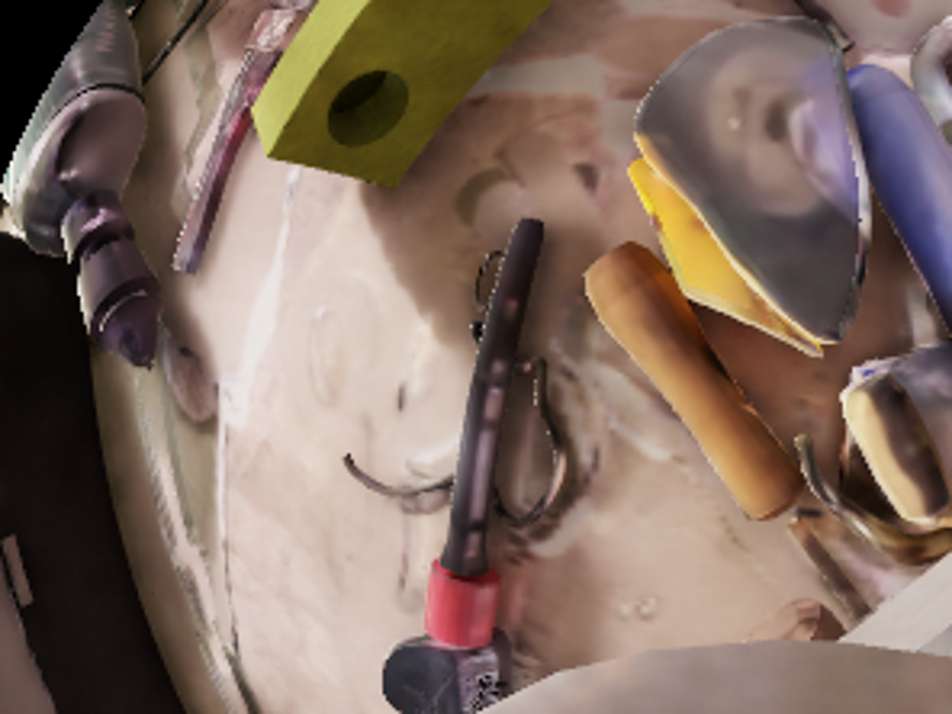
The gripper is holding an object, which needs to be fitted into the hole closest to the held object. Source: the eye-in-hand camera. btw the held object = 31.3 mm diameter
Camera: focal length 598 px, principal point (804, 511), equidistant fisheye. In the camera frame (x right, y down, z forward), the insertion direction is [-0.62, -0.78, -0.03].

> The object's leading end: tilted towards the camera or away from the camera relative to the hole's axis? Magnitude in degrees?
16° towards

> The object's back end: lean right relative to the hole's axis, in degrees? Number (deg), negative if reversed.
5

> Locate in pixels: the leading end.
(768, 634)

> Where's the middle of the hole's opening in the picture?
(368, 109)

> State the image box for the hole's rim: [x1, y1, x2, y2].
[327, 70, 408, 146]

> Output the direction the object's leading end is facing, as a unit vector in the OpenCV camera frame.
[-0.62, -0.72, -0.32]

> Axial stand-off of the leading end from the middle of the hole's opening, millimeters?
231.4 mm

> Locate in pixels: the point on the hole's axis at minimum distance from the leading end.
(747, 651)

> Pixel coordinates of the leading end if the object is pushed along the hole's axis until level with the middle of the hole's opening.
(384, 98)
